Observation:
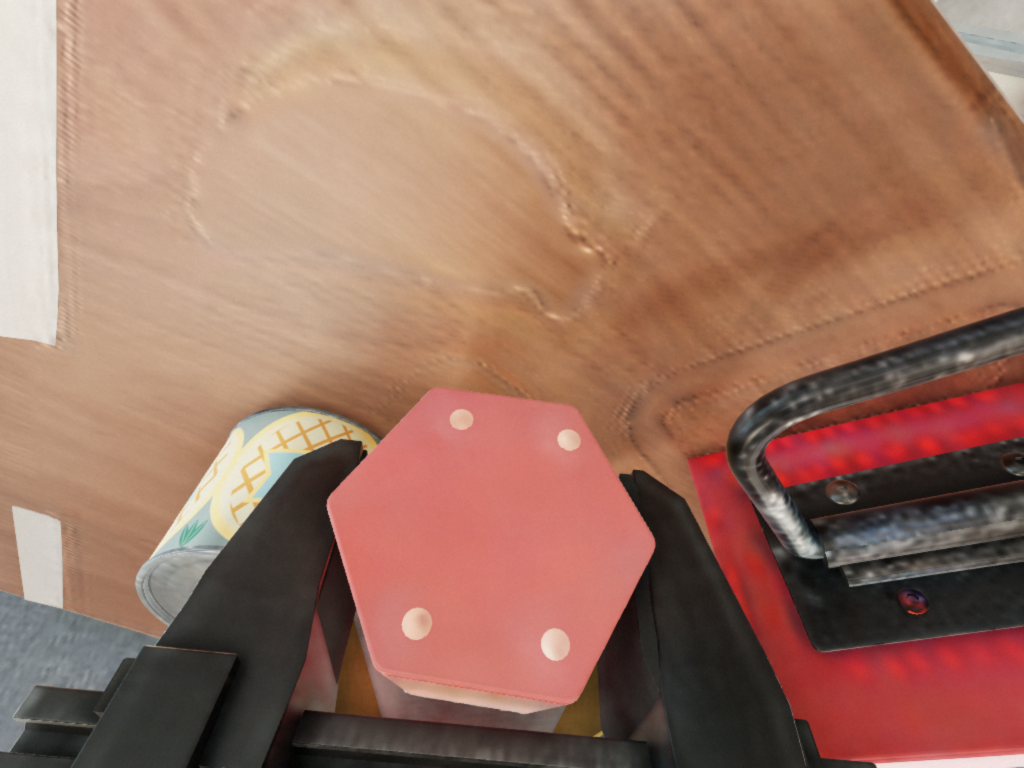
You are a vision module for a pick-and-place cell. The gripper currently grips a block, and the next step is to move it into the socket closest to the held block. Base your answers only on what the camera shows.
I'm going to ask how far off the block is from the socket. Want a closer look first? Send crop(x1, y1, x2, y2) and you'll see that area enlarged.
crop(330, 338, 760, 768)
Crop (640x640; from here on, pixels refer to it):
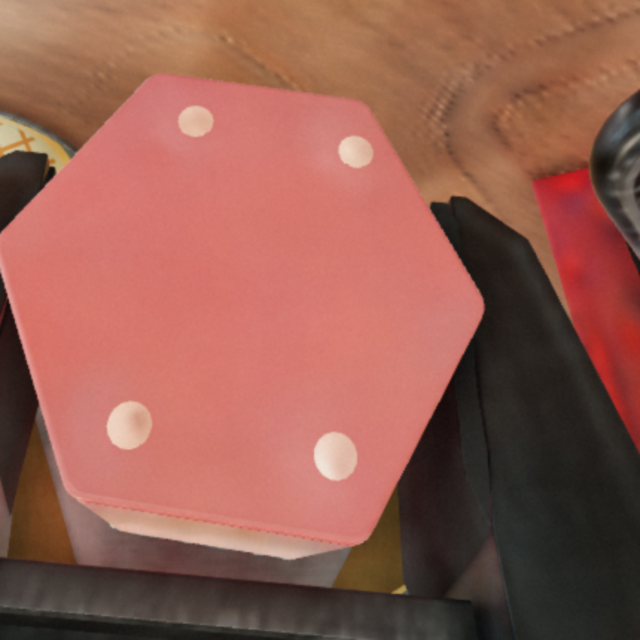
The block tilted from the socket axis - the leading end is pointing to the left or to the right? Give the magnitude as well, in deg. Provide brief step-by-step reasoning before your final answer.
Leading end at (225, 375)
30 mm back along its center line: (237, 305)
If it were straight, that would be at (243, 292)
The difference has a component of 6.0 px to the left
At about 10.5 px/mm, that's 6.0 / 10.5 = 0.6 mm
Its back end leans asin(0.6 / 30) = 1° that way, so its leading end points to the right
Answer: 1 degree right
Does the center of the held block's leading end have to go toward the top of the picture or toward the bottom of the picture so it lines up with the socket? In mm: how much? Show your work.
Leading end at (225, 375), socket at (223, 377)
Gap along the axis ≈ 2.8 mm
Pushed straight in, it lands at (223, 381)
Its miss has a component of 3.7 px toward the bottom of the picture
Scale that way ≈ 8.06 px/mm
Offset = 3.7 / 8.06 = 0.5 mm
Answer: 0.5 mm up
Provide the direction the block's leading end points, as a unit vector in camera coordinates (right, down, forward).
[-0.09, 0.55, 0.83]
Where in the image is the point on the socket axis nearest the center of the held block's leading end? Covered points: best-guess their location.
(224, 372)
